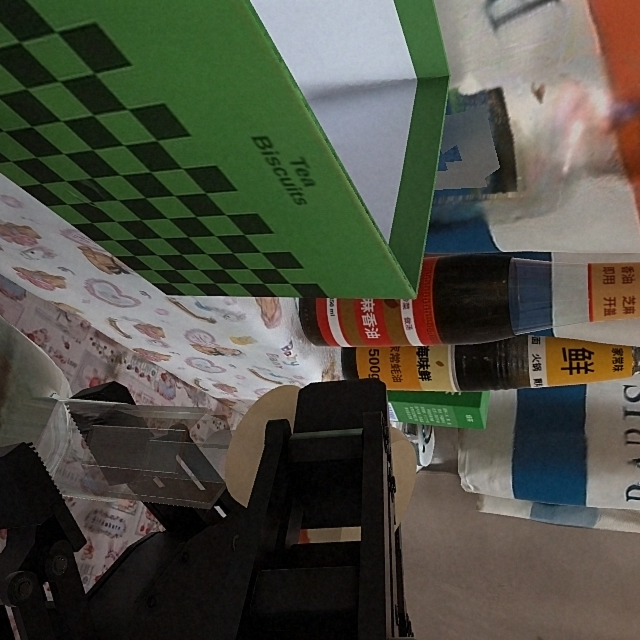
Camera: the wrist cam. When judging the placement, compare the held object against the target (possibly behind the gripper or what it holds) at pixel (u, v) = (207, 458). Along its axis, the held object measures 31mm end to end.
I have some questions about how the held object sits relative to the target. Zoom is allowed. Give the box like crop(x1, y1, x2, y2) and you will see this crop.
crop(90, 310, 340, 560)
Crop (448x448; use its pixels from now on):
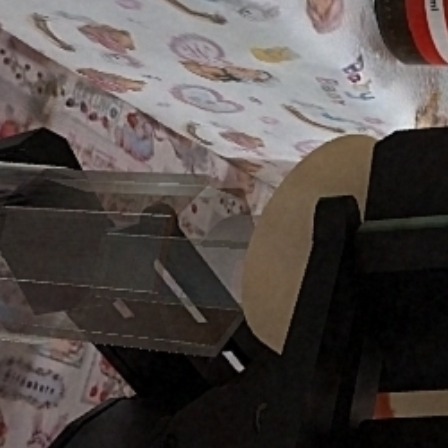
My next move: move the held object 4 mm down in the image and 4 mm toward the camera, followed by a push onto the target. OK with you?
No. Tilt the held object's rear end 20° up in the image and 9° away from the camera, pivoting on its leading end. Then make that move, and slide it straight on.
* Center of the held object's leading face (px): (326,241)
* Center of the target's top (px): (211,265)
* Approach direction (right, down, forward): [-0.91, 0.03, 0.40]
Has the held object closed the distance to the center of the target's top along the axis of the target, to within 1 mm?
No
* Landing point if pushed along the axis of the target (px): (229,235)
